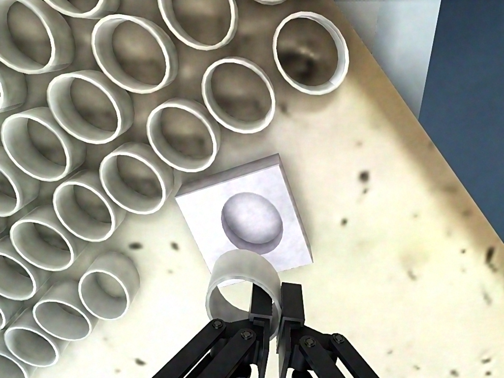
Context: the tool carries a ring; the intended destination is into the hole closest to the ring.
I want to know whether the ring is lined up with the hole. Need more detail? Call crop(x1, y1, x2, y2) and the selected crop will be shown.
crop(140, 150, 320, 330)
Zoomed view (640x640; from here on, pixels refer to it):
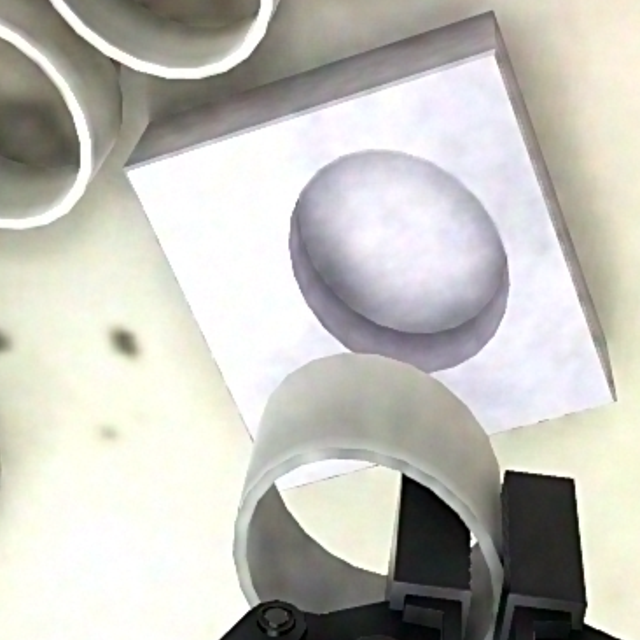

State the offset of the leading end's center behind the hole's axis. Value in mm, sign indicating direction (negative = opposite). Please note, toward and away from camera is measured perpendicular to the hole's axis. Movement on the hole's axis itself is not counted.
+10

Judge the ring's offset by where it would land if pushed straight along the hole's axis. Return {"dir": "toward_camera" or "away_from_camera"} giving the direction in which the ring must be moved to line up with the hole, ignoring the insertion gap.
{"dir": "toward_camera"}

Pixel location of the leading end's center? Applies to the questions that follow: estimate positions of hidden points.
(379, 472)

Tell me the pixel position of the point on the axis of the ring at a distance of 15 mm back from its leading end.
(372, 560)

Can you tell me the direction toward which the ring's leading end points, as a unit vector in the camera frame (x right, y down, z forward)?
[0.04, -0.39, 0.92]

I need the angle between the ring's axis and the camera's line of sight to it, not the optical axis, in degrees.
38 deg

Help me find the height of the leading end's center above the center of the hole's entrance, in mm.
32 mm

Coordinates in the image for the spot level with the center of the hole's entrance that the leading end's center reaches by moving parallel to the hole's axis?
(393, 330)

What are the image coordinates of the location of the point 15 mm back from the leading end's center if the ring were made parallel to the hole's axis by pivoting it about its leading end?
(371, 559)
